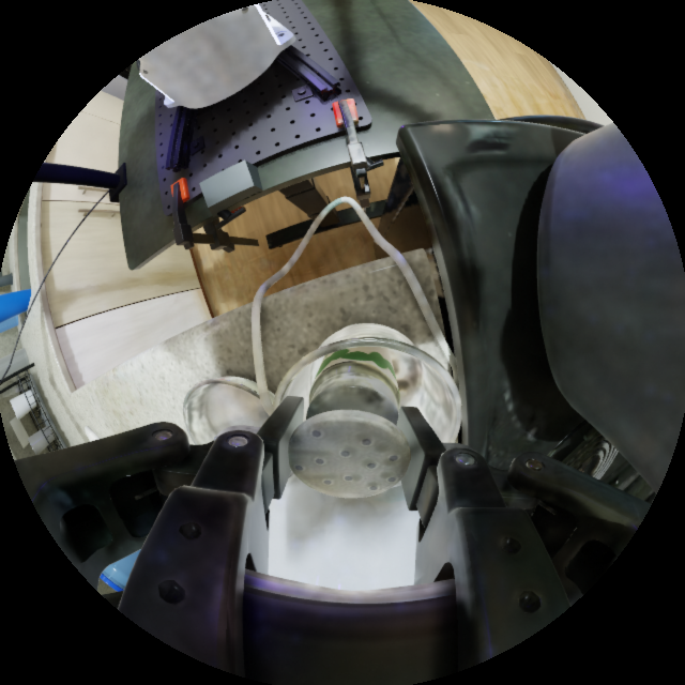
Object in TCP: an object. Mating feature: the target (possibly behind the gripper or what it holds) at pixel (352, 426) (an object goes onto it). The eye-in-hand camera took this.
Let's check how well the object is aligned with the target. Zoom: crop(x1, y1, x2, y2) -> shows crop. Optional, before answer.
crop(230, 300, 450, 520)
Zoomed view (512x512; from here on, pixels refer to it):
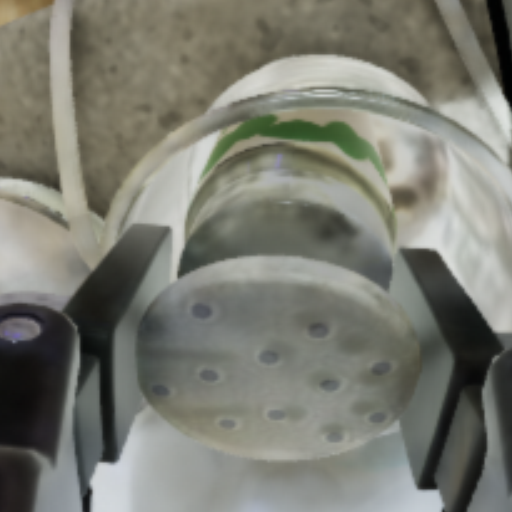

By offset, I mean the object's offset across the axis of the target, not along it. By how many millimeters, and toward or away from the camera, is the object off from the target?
8 mm toward the camera.

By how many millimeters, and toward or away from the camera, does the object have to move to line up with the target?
8 mm away from the camera.

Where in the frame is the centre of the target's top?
(285, 294)

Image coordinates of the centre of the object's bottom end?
(276, 361)

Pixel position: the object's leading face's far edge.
(268, 438)

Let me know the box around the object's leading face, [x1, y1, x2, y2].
[139, 251, 417, 438]

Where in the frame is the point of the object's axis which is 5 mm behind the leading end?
(274, 387)

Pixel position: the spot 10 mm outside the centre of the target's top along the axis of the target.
(281, 329)

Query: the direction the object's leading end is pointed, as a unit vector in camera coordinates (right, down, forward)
[0.07, -0.35, 0.93]

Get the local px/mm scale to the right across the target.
5.4

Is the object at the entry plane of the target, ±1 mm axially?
No

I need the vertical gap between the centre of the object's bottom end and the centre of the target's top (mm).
26 mm

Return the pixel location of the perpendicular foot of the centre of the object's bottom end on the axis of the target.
(274, 398)

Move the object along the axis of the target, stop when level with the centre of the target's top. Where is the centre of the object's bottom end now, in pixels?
(287, 259)
